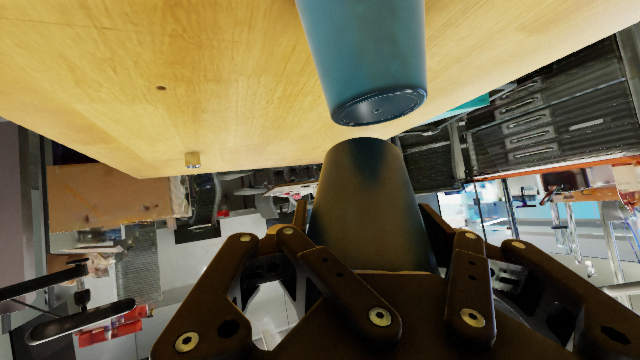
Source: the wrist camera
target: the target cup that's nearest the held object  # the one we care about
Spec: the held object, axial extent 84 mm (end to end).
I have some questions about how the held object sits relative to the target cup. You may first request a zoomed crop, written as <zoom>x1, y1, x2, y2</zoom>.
<zoom>200, 60, 460, 320</zoom>
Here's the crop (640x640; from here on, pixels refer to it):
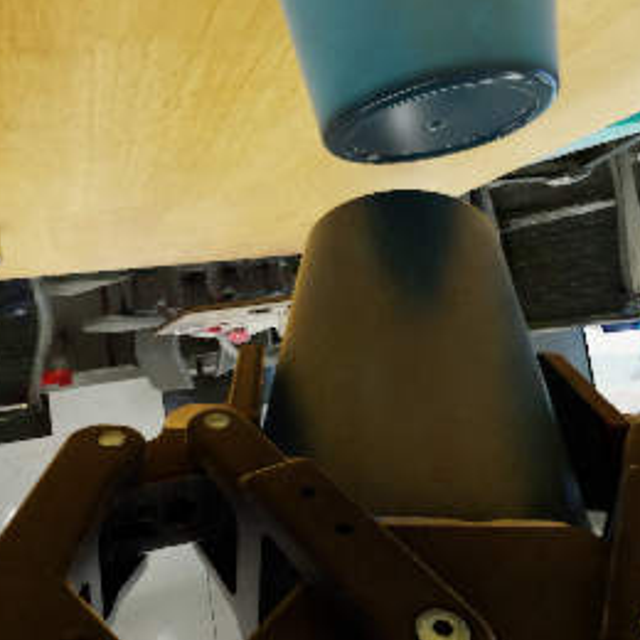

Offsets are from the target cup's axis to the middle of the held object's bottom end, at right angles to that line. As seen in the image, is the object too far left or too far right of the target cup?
Too far left

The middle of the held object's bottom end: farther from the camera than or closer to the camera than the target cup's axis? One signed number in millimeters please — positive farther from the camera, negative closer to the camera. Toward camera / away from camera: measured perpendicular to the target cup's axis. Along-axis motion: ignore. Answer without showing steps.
+33.6

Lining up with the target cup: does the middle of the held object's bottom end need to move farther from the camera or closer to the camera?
closer

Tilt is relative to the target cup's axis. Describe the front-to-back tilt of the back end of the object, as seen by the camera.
Leaning toward the camera

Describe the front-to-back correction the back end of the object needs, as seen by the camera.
Leaning away from the camera
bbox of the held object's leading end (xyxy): [305, 185, 496, 293]
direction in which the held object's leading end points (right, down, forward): [0.06, -0.86, 0.50]
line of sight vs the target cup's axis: 73 deg
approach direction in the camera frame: [-0.15, -0.99, 0.09]
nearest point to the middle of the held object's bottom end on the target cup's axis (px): (453, 217)
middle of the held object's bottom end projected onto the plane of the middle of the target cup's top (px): (387, 175)
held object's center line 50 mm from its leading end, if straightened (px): (427, 417)
